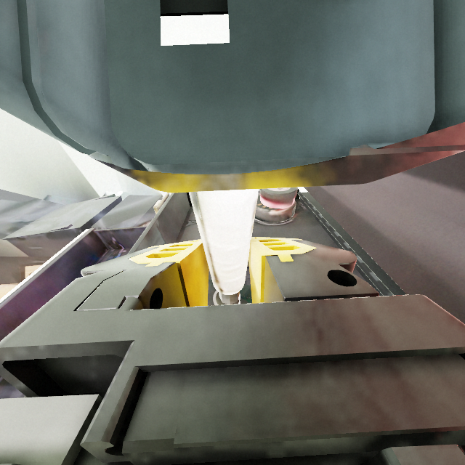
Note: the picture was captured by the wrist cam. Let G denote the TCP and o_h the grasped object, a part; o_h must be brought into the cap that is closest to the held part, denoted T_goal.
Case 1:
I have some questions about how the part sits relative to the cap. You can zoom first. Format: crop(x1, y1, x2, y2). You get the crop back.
crop(160, 230, 270, 340)
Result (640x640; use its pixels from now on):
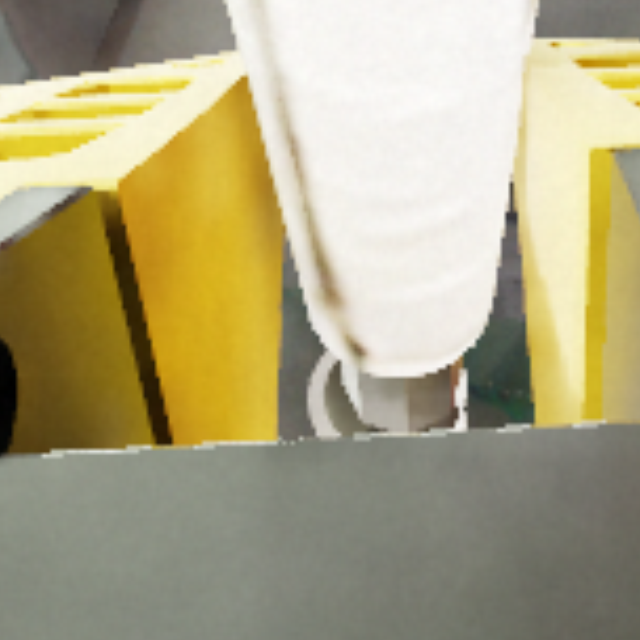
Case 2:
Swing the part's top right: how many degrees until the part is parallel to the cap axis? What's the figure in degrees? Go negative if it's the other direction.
-3
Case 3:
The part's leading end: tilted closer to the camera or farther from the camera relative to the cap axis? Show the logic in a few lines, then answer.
If it were straight, the part would be seen about 33° from end-on
It's seen about 27° from end-on
Its top leans 33 - 27 = 6° closer to the camera, so its leading end points farther from the camera
=> farther
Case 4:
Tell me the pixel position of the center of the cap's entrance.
(386, 389)
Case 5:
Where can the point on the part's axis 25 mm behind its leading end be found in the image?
(398, 282)
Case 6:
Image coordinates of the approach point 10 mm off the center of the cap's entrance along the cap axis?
(380, 348)
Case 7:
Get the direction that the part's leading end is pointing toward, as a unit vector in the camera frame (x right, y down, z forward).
[0.01, 0.75, 0.66]
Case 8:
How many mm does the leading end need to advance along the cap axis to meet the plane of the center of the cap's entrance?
2.1 mm
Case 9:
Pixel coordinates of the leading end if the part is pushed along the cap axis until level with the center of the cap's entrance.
(404, 386)
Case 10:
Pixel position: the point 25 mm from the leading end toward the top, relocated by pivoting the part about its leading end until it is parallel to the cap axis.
(387, 267)
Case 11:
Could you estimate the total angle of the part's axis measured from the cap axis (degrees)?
6
